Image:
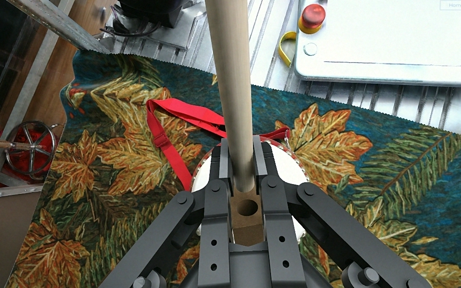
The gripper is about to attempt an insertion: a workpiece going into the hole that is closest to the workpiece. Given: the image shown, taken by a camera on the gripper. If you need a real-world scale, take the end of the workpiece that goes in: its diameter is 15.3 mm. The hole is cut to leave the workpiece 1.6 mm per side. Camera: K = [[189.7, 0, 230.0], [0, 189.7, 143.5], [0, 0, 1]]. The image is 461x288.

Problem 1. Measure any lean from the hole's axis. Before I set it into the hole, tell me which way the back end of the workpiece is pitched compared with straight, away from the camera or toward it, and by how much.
Toward the camera by 14°
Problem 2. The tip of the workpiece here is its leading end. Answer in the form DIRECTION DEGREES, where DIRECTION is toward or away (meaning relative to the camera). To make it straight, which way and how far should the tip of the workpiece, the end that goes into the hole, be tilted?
toward 14
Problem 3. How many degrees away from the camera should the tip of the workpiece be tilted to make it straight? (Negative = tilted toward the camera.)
-14°
